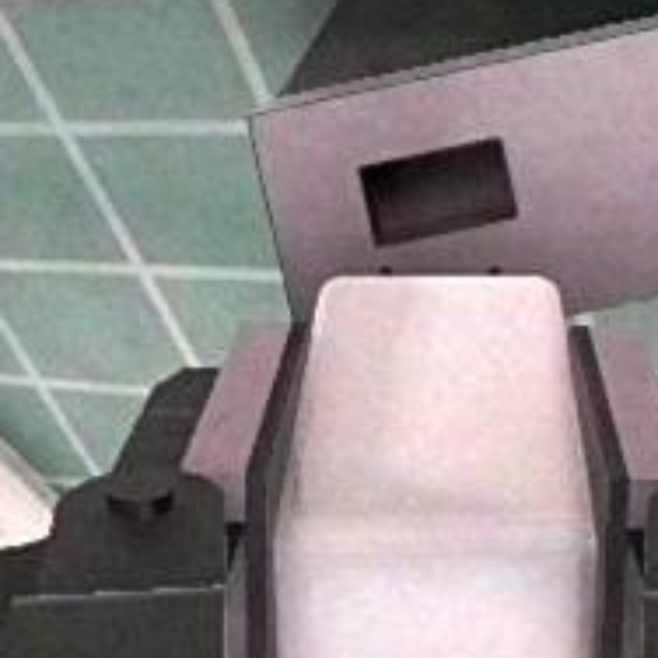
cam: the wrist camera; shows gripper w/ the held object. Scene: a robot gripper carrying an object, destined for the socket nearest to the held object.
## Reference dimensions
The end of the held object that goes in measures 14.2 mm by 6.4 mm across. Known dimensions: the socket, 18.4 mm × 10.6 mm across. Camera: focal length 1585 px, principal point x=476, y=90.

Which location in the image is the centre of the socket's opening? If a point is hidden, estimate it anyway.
x=438, y=192
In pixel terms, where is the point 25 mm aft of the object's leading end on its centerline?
x=438, y=390
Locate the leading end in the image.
x=440, y=290
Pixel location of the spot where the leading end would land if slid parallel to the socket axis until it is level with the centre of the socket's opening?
x=442, y=273
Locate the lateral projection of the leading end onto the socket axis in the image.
x=435, y=204
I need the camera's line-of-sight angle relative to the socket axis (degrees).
8
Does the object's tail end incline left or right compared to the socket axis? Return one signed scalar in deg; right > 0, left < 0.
1
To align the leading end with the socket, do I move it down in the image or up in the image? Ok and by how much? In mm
10.1 mm up
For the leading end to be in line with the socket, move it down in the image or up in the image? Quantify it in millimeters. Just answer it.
10.1 mm up
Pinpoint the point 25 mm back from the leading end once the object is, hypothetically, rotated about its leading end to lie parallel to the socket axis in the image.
x=434, y=337
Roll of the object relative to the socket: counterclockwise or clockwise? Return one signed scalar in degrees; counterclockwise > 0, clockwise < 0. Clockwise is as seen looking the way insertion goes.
-13
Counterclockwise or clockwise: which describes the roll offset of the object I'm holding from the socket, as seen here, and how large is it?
Clockwise, 13°.
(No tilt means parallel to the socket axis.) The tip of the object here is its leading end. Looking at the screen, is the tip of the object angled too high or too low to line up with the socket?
Too high
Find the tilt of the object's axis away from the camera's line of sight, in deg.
24
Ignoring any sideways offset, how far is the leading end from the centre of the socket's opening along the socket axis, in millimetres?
Hard to tell when looking along the axis: roughly 0 to 13 mm. A side view would settle it.
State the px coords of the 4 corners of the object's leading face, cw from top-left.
x=379, y=265, x=500, y=265, x=500, y=314, x=380, y=315
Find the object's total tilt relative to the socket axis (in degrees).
13
